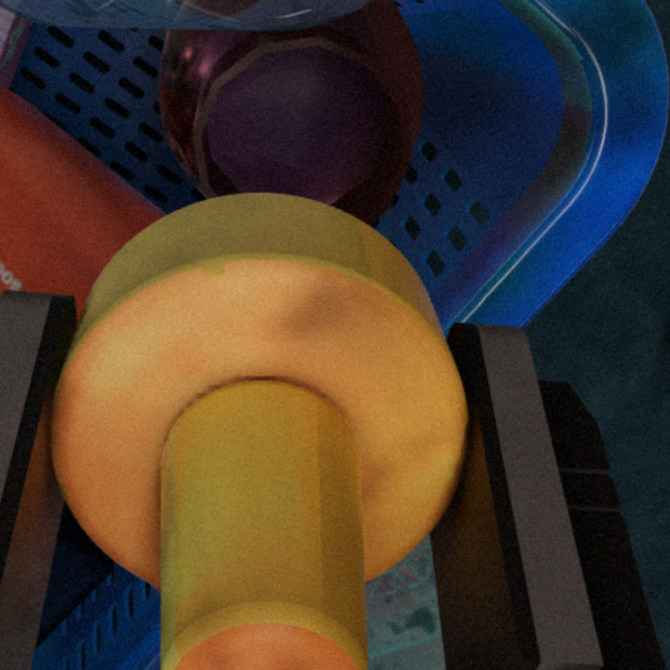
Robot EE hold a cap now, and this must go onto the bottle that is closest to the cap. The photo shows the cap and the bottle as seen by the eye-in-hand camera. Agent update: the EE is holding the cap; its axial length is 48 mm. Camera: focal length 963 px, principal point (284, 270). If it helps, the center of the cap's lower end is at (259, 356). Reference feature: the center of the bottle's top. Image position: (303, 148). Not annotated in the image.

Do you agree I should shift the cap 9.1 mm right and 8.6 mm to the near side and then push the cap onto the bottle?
Yes. It's already straight, so go ahead.
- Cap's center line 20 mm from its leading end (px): (260, 460)
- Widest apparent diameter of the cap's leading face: 356 px
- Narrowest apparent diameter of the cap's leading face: 310 px
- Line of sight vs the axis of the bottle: 17°
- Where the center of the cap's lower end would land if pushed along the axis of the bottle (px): (253, 205)
